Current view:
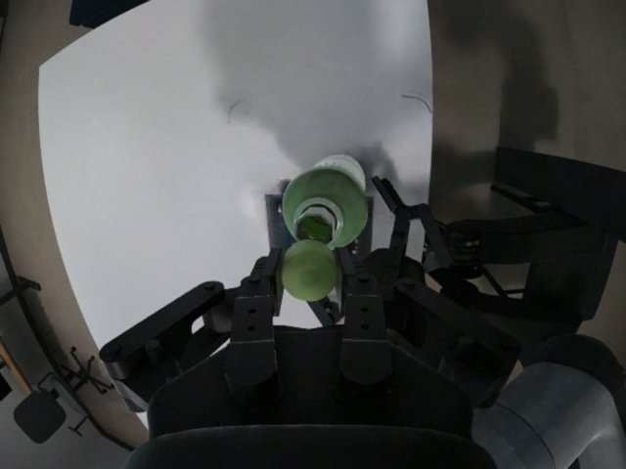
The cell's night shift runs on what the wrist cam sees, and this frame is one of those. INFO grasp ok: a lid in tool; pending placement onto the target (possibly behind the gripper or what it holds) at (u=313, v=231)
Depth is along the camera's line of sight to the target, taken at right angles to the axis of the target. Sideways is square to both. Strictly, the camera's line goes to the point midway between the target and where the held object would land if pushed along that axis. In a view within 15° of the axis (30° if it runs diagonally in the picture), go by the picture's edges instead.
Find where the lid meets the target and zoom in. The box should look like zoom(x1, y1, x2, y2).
zoom(250, 200, 380, 330)
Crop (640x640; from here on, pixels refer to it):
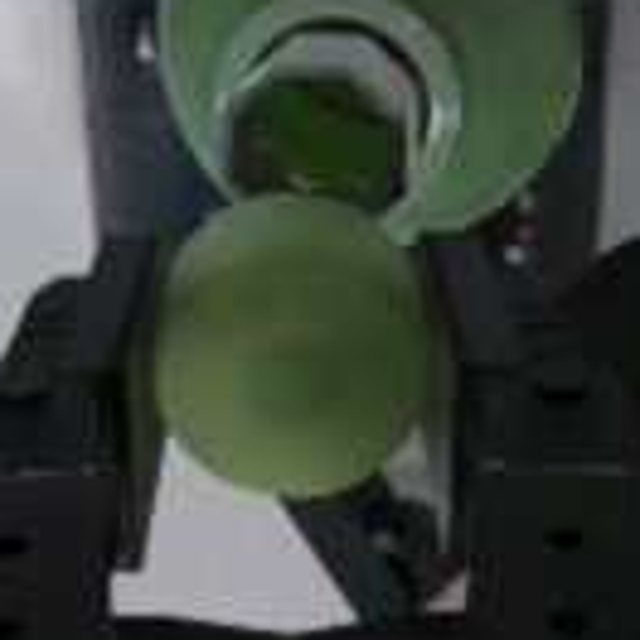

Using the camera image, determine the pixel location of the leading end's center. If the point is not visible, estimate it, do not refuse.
[292, 314]

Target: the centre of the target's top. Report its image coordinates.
[312, 155]

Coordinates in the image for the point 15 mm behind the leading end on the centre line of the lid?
[291, 370]

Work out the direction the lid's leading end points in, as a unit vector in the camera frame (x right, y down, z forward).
[-0.01, -0.29, 0.96]

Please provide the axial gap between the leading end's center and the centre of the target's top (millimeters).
14.1 mm

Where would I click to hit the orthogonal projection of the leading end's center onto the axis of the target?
[292, 197]

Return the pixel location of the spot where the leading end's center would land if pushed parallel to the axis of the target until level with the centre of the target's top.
[312, 265]

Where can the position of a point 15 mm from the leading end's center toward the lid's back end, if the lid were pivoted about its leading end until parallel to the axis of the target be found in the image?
[267, 376]

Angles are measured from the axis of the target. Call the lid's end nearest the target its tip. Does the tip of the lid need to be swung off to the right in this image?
Yes.

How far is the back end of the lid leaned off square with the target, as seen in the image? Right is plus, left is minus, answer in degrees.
8°

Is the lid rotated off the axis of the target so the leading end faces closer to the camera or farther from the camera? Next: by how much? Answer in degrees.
farther, 6 deg

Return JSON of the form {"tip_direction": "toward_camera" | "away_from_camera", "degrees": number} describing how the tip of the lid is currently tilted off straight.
{"tip_direction": "away_from_camera", "degrees": 6}

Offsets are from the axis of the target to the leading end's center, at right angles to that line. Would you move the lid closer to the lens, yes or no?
Yes

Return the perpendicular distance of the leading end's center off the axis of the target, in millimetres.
14.3 mm
